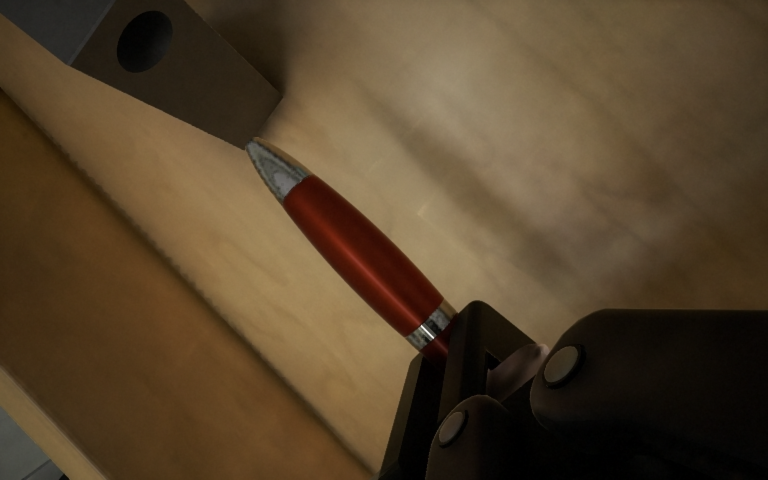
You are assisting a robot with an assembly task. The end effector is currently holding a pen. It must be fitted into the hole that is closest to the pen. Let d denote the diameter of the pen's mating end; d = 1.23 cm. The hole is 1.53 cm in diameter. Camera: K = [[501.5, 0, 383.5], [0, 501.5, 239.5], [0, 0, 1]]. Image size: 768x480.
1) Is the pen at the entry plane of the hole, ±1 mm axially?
no
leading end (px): [251, 142]
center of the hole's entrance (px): [145, 42]
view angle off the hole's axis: 53.8°

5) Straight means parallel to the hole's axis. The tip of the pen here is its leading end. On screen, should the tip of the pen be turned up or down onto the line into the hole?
down
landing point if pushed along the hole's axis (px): [137, 54]

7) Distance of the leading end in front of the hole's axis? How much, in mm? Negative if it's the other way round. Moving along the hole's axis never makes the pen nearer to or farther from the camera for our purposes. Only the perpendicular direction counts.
-0.2
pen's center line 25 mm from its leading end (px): [330, 224]
